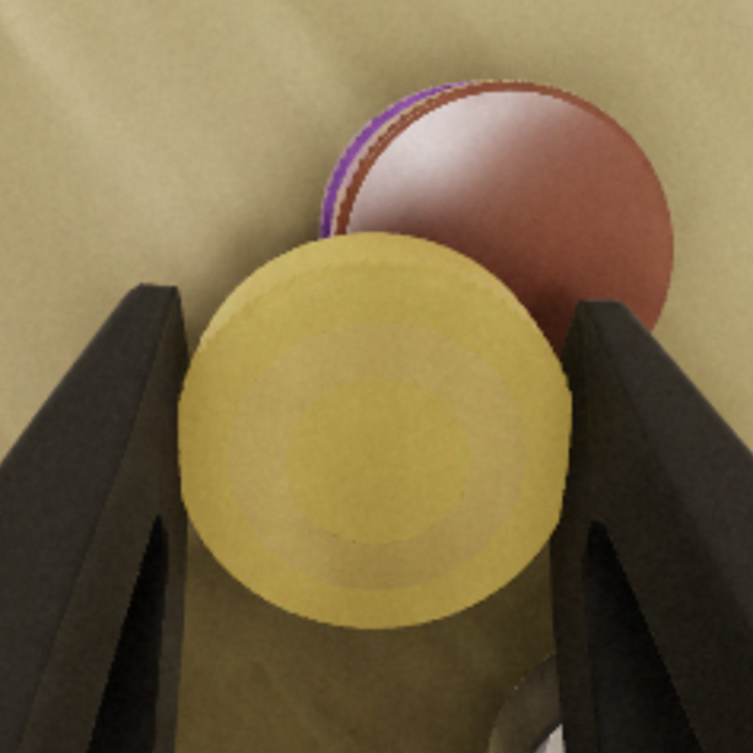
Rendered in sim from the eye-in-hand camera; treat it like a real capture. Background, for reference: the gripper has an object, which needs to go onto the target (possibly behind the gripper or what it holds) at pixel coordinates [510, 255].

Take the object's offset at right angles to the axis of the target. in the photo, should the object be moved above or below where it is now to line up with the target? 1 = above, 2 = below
1
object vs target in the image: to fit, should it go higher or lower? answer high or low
high
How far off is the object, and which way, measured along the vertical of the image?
12.1 mm toward the bottom
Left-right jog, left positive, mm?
-11.6 mm
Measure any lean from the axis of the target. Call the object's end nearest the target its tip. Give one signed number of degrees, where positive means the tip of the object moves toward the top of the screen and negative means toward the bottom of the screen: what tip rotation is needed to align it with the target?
-6
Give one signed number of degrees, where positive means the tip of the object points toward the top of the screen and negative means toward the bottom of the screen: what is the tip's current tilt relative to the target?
6
